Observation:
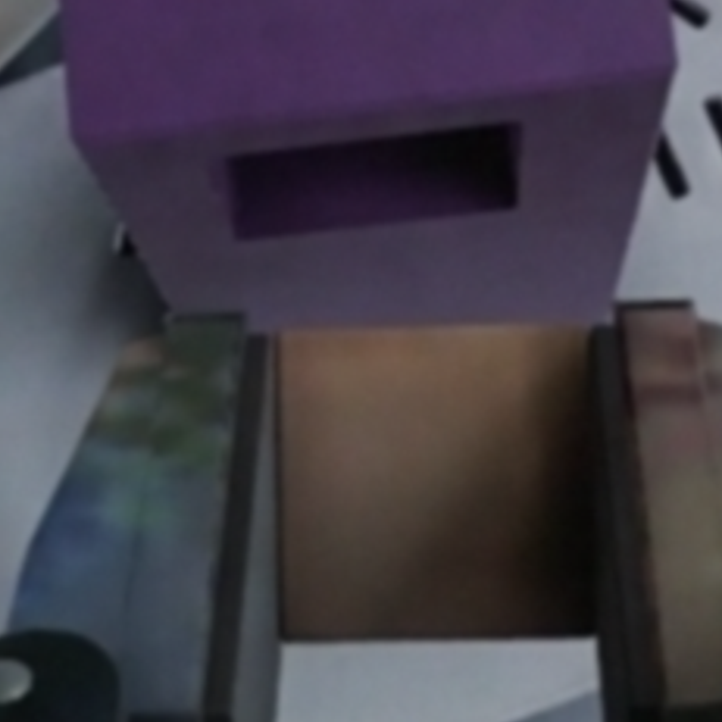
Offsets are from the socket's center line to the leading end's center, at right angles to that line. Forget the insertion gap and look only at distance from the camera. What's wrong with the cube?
Too close to the camera.
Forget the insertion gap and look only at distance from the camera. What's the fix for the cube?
Move it away from the camera.
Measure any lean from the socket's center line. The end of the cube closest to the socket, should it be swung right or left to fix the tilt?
It should be swung left.
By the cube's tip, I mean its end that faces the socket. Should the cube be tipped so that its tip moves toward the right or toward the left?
Its tip should move toward the left.
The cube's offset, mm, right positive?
3 mm
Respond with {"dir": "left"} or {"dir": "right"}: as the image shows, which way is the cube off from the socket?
{"dir": "right"}
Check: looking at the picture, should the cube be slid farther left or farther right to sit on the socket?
Farther left
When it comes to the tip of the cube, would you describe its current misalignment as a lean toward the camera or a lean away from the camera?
Toward
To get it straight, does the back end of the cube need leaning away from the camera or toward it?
Toward the camera
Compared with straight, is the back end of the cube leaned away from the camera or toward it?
Away from the camera
